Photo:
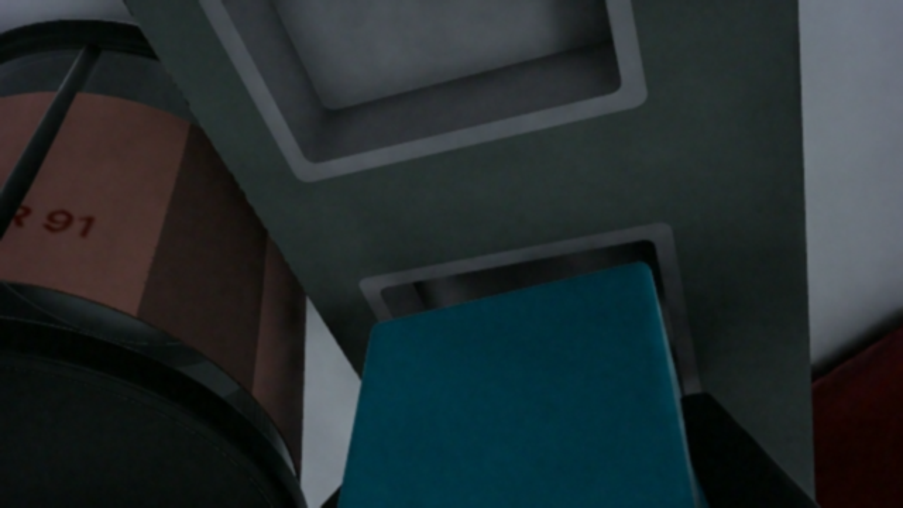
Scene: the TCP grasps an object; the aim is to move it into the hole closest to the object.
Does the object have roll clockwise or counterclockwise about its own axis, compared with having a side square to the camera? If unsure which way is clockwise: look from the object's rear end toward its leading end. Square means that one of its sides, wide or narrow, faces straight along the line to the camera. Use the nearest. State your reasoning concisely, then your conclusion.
Across its leading end, its midline runs from [414, 410] to [675, 368]
Square to the camera, that would run from [407, 387] to [676, 392]
So it's rolled about 15° counterclockwise
Answer: counterclockwise
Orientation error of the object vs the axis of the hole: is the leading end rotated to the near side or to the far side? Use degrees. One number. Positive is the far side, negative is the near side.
6
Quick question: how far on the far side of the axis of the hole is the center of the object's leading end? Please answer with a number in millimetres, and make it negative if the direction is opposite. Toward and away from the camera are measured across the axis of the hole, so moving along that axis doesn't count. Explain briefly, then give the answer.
Leading end at [539, 390], hole at [541, 355]
Gap along the axis ≈ 9.1 mm
Pushed straight in, it lands at [541, 343]
Its miss has a component of 12.3 px to the near side
Scale that way ≈ 3.88 px/mm
Offset = 12.3 / 3.88 = 3.2 mm
Answer: -3.2
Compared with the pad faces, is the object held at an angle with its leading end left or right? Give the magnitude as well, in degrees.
1 degree right
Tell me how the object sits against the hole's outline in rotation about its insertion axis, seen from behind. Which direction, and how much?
Counterclockwise, 2 degrees
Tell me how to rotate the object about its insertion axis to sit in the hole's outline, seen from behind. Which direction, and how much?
Clockwise, 2 degrees
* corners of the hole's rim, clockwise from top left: [371, 280], [654, 239], [690, 421], [458, 441]
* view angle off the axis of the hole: 52 degrees
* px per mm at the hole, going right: 6.2
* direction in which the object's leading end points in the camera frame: [0.08, -0.63, 0.77]
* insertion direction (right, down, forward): [0.10, -0.71, 0.69]
